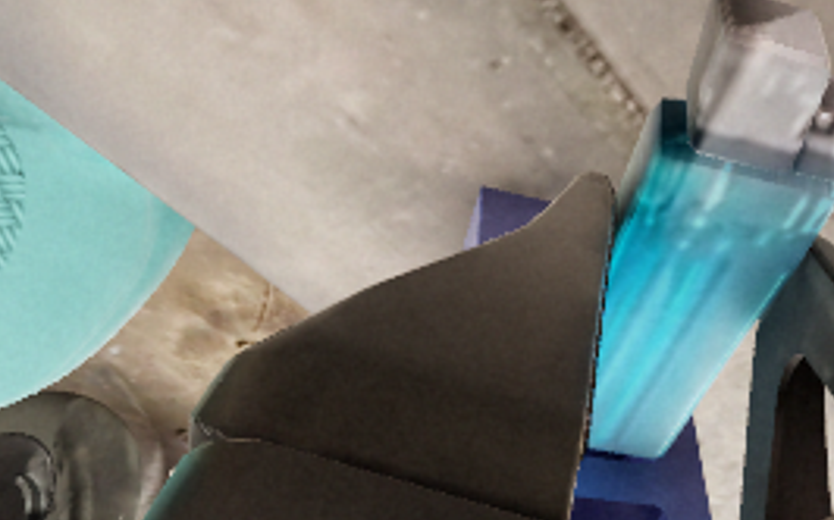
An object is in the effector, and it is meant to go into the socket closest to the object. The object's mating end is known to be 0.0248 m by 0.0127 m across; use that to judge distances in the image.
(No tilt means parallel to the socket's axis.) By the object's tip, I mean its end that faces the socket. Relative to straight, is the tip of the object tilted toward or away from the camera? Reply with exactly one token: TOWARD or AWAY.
AWAY
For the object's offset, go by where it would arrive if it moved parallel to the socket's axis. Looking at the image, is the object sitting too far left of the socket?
No
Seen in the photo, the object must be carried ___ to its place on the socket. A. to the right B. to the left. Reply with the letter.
B
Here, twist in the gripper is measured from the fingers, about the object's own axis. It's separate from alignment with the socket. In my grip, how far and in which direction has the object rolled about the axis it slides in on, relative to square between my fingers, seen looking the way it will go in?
8.9° counterclockwise
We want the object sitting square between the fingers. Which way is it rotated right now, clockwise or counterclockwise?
Right now it's rotated counterclockwise, by 8.9°.
